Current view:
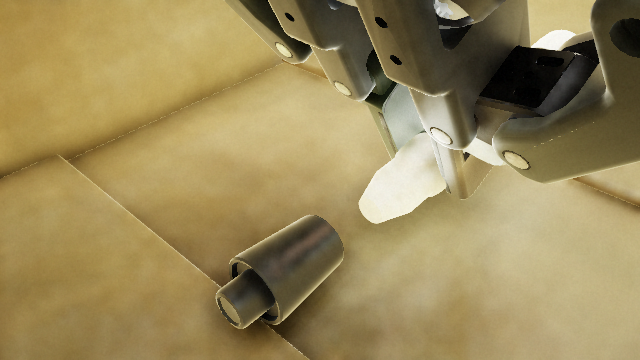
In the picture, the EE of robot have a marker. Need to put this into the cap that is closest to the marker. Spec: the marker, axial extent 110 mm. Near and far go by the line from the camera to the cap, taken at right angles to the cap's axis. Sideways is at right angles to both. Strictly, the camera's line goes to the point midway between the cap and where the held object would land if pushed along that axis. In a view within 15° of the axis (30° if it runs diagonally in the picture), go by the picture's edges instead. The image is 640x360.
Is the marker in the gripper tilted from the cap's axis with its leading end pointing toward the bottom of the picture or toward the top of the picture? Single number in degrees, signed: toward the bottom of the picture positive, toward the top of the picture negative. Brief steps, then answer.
Leading end at (370, 210)
20 mm back along its center line: (415, 173)
If it were straight, that would be at (413, 176)
The difference has a component of 1.4 px toward the top of the picture
At about 3.52 px/mm, that's 1.4 / 3.52 = 0.4 mm
Its rear end leans asin(0.4 / 20) = 1° that way, so its leading end points toward the bottom of the picture
Answer: 1
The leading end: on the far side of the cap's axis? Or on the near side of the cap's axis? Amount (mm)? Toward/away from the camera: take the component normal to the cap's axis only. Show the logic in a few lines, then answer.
Leading end at (370, 210), cap at (321, 240)
Gap along the axis ≈ 15.3 mm
Pushed straight in, it lands at (331, 241)
Its miss has a component of 7.1 px to the near side
Scale that way ≈ 2.09 px/mm
Offset = 7.1 / 2.09 = 3.4 mm
Answer: Near side, 3.4 mm
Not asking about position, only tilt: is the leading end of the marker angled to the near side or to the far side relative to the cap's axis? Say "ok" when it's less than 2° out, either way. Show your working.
Leading end at (370, 210)
20 mm back along its center line: (415, 173)
If it were straight, that would be at (413, 176)
The difference has a component of 3.8 px to the near side
At about 2.43 px/mm, that's 3.8 / 2.43 = 1.6 mm
Its rear end leans asin(1.6 / 20) = 5° that way, so its leading end points to the far side
Answer: Far side
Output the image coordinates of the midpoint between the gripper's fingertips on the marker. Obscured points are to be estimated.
(447, 153)
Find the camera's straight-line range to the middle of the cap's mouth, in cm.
13.5 cm
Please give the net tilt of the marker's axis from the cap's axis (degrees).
5°
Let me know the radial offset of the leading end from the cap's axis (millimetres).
3.8 mm
